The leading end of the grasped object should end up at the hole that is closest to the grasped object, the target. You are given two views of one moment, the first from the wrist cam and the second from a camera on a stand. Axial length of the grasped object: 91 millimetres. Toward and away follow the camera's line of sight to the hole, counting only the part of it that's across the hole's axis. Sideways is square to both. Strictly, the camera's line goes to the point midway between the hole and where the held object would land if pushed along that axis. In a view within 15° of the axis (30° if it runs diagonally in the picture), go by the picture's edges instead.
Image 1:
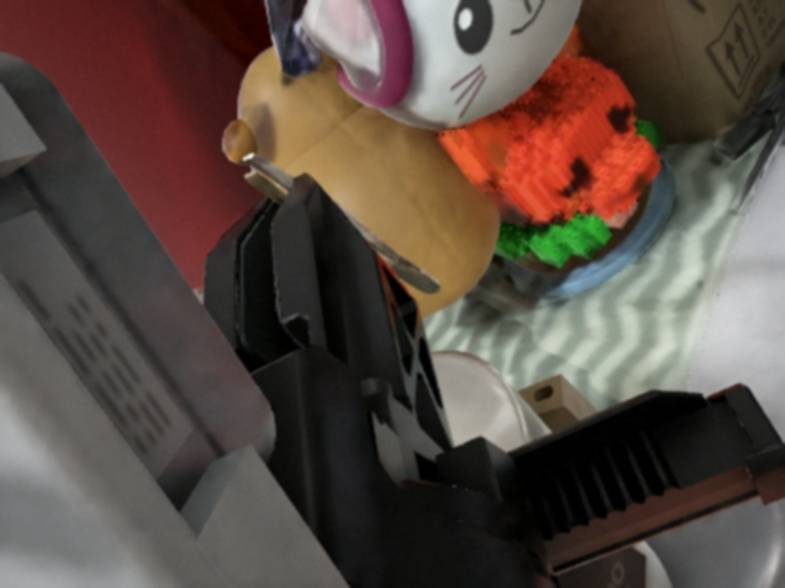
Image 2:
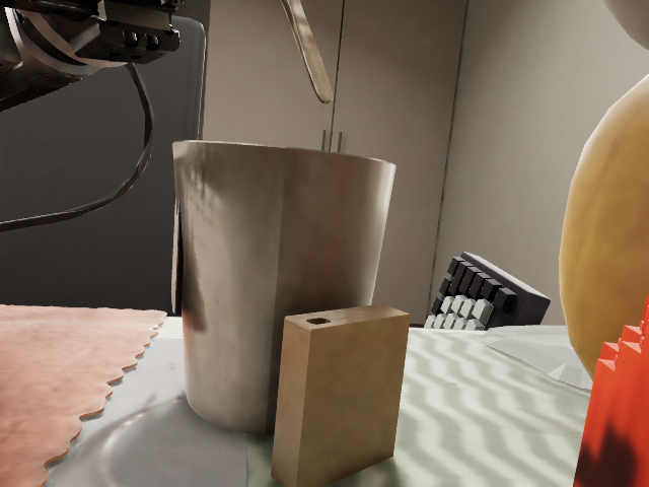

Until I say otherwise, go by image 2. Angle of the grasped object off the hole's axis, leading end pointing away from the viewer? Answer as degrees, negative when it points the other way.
-14
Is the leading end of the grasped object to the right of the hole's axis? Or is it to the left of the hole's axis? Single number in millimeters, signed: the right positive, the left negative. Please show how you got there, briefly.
Leading end at [327, 102], hole at [318, 321]
Gap along the axis ≈ 65.4 mm
Pushed straight in, it lands at [307, 318]
Its miss has a component of 11.7 px to the left
Scale that way ≈ 3.24 px/mm
Offset = 11.7 / 3.24 = 3.6 mm
So: -3.6
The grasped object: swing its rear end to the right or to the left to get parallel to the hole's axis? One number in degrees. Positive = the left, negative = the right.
-24
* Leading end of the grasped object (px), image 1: [435, 290]
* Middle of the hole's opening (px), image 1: [543, 393]
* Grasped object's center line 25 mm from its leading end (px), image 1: [398, 265]
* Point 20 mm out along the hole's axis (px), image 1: [512, 363]
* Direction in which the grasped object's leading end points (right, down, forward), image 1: [0.45, 0.27, 0.85]
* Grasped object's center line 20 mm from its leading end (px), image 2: [305, 41]
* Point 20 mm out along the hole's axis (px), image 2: [324, 257]
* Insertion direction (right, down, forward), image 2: [-0.10, 0.99, 0.13]
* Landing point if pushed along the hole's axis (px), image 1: [549, 398]
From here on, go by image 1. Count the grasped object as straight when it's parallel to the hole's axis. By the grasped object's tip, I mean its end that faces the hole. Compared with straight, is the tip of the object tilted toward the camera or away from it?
The tip is tilted 28° away from the camera.
